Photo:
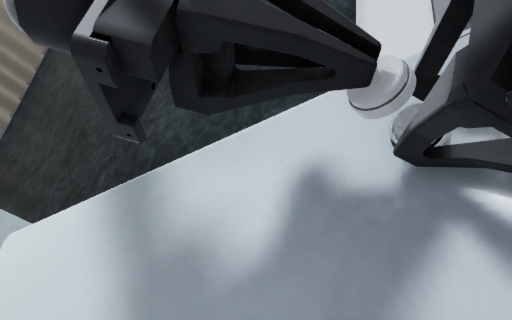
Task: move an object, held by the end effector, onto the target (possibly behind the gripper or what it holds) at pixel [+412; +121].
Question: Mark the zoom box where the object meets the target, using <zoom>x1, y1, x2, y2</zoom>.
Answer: <zoom>320, 40, 450, 170</zoom>
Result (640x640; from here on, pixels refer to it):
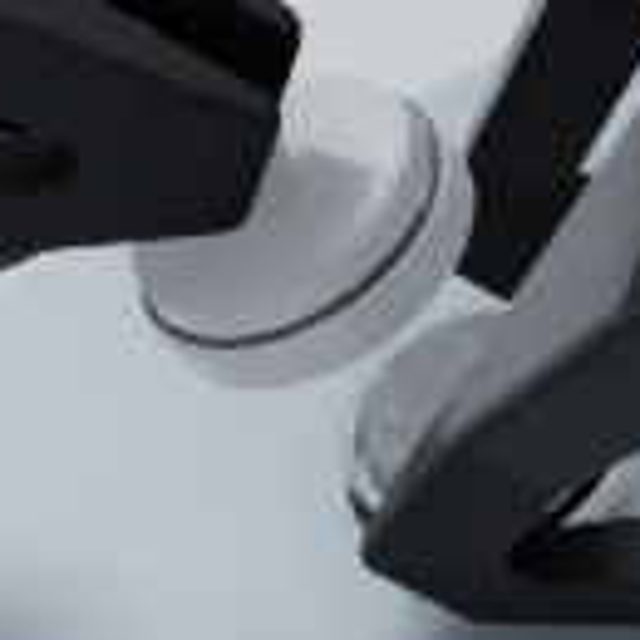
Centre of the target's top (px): (457, 402)
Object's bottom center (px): (315, 257)
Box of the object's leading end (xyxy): [166, 126, 476, 394]
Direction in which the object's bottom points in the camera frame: [0.61, 0.53, 0.59]
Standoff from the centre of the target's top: 25.9 mm
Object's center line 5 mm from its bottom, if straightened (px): (288, 223)
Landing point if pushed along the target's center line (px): (442, 417)
